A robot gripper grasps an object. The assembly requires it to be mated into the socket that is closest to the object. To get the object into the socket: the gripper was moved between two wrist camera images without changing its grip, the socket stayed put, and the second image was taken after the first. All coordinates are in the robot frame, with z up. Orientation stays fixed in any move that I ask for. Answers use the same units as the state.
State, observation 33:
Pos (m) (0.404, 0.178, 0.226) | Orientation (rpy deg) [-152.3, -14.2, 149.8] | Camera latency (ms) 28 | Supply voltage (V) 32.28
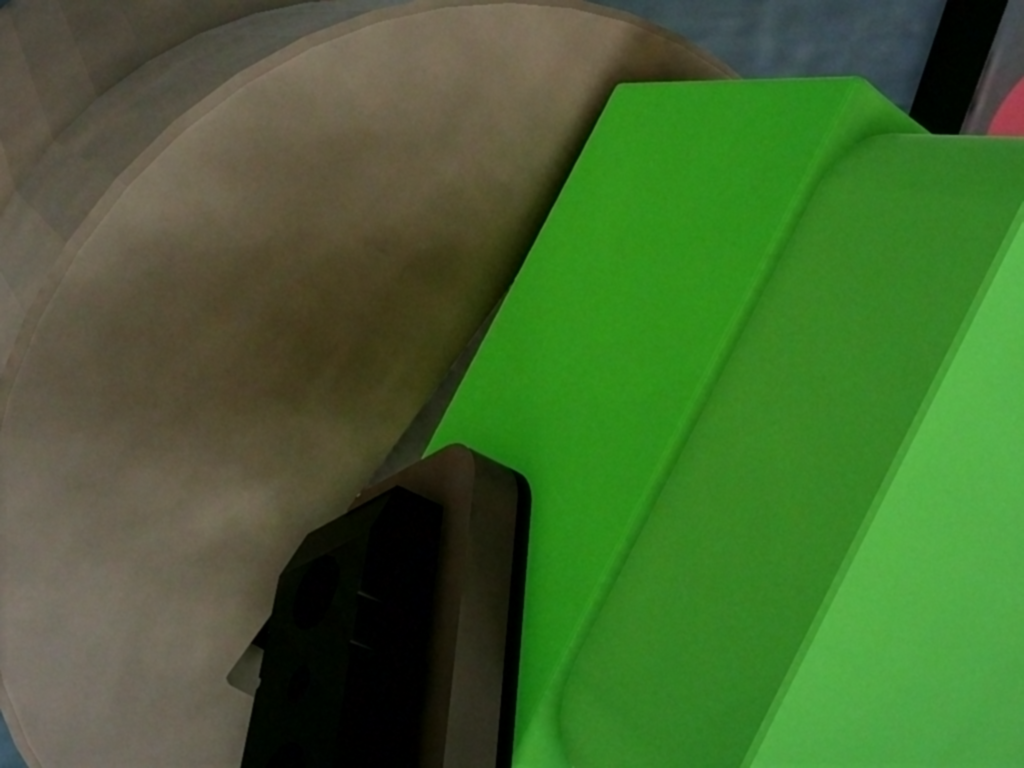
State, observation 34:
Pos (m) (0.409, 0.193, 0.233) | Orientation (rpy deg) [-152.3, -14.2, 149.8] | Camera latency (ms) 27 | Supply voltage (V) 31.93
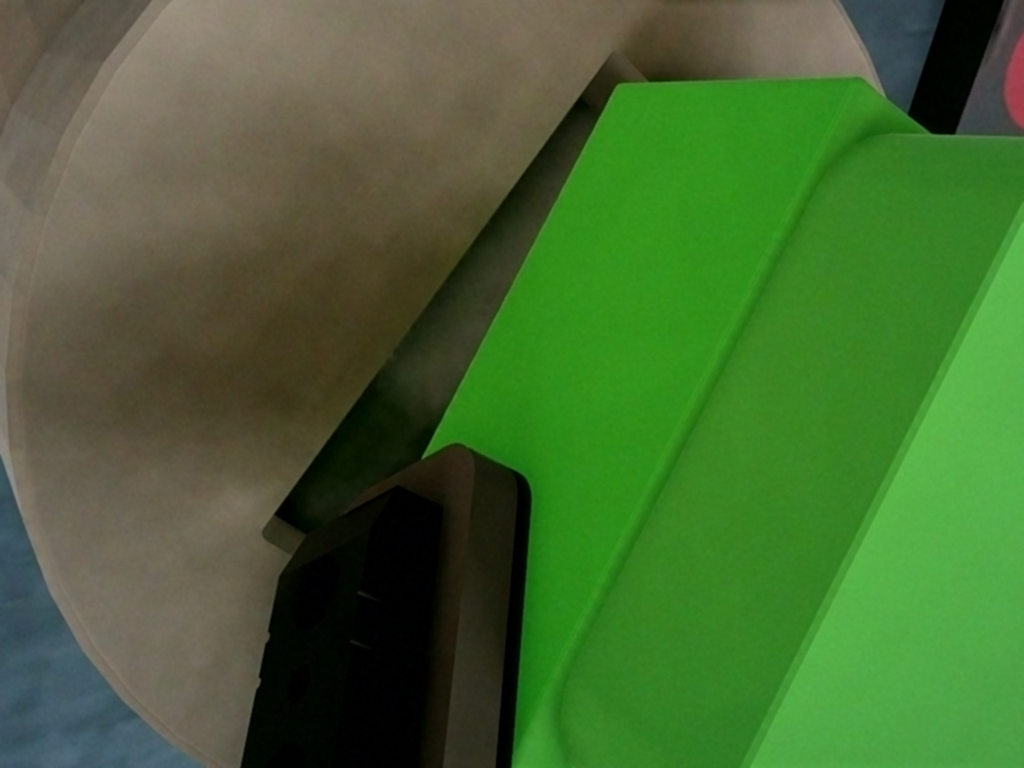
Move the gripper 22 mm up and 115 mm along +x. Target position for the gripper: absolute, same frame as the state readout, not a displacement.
(0.524, 0.193, 0.255)
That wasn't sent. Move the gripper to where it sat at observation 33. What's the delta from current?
(-0.005, -0.015, -0.007)
